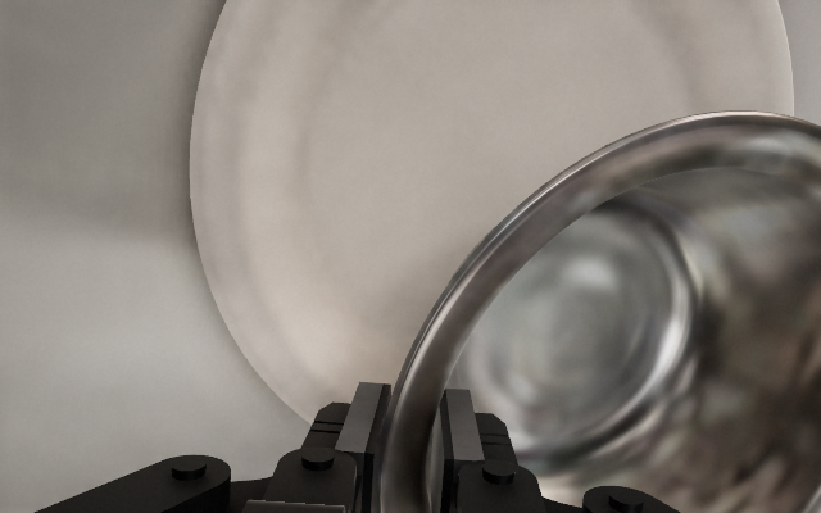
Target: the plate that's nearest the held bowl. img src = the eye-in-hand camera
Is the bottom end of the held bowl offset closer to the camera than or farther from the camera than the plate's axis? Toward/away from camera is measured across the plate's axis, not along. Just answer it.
Farther
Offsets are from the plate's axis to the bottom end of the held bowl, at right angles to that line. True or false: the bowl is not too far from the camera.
False
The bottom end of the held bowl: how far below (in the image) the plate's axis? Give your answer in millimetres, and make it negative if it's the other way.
38.0
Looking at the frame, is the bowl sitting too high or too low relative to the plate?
Too low
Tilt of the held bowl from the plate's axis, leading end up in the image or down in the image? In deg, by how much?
7° up
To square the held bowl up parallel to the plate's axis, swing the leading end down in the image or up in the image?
Down
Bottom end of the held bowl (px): [566, 334]
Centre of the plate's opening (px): [542, 171]
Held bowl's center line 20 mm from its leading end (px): [608, 369]
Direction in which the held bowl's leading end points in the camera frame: [-0.33, -0.34, 0.88]
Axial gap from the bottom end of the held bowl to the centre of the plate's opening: 10.7 mm
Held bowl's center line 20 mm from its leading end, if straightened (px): [610, 361]
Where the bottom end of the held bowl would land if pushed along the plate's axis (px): [545, 322]
